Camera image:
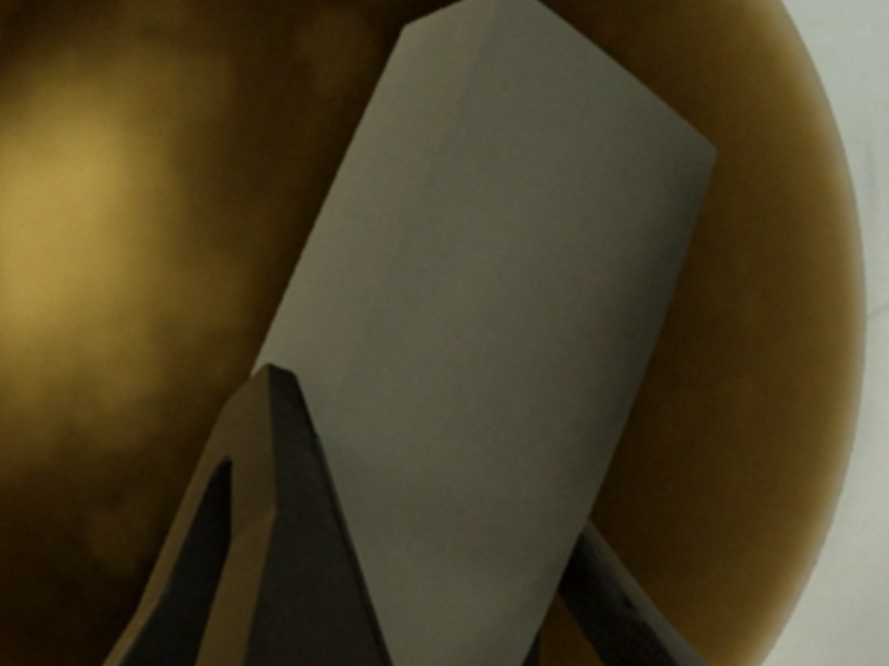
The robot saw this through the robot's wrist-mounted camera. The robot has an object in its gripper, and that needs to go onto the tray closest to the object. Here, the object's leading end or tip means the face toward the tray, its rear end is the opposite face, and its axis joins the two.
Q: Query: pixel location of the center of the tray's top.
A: (395, 370)

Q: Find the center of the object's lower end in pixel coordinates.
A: (408, 345)

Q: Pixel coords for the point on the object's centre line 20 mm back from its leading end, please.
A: (473, 360)

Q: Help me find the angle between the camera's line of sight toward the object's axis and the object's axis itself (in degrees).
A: 31

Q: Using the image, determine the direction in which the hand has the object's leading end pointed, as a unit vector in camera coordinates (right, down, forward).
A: [-0.49, -0.08, 0.87]

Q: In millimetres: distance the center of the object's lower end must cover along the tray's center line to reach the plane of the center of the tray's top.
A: 6 mm

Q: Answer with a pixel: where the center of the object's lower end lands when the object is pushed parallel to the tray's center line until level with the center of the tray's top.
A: (395, 342)

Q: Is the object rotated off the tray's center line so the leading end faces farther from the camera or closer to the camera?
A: Closer

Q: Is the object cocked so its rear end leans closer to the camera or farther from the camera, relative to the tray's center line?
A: Farther

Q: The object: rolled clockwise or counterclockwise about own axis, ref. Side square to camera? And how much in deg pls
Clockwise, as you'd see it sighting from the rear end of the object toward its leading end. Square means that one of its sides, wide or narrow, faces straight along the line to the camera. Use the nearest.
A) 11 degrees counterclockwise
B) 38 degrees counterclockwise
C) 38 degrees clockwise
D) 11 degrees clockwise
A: D

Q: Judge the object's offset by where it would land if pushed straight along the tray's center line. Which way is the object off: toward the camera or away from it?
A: Toward the camera, 2 mm.

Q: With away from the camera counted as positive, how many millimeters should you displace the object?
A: 2 mm

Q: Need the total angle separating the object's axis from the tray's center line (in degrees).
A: 6
